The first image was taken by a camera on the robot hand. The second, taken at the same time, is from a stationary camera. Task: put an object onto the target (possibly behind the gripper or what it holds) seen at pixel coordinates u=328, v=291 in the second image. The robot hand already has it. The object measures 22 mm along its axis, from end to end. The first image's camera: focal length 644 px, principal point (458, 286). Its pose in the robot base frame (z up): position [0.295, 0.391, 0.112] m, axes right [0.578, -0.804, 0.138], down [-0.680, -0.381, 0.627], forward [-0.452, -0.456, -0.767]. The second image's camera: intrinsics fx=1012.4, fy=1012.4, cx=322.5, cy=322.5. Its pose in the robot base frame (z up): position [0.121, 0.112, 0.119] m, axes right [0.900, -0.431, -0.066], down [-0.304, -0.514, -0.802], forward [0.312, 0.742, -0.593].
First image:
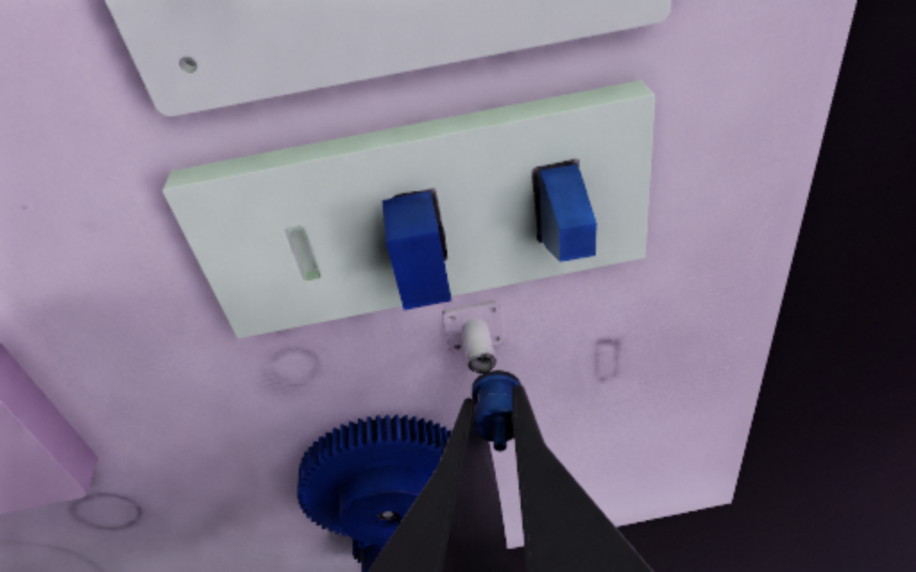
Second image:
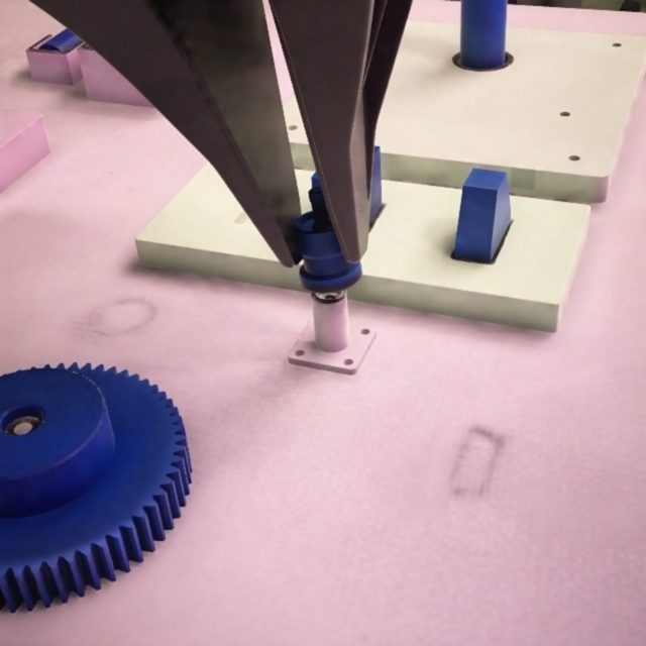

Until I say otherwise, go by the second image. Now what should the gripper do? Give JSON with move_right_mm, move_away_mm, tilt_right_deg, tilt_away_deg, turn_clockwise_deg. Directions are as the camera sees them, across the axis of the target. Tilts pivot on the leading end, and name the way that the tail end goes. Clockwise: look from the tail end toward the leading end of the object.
{"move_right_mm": -0.8, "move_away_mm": 4.5, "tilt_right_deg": 5, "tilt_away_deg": -8, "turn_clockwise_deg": 0}

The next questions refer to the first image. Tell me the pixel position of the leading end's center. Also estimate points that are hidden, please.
(496, 387)

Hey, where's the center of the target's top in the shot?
(482, 364)

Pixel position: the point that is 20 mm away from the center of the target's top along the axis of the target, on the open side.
(495, 418)

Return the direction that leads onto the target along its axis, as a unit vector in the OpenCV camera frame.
[-0.14, -0.63, 0.77]

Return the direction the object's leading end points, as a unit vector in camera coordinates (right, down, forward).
[0.01, -0.58, 0.82]

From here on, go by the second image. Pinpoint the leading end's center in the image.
(331, 279)

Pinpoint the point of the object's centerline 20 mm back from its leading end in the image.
(317, 198)

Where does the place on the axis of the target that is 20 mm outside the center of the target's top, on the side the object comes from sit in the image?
(323, 218)

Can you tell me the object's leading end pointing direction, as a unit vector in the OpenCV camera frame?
[0.16, 0.86, 0.48]

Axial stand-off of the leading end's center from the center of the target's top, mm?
6 mm

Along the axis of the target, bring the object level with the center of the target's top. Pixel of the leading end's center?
(333, 302)

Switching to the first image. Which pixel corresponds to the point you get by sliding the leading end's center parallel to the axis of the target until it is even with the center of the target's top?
(492, 371)
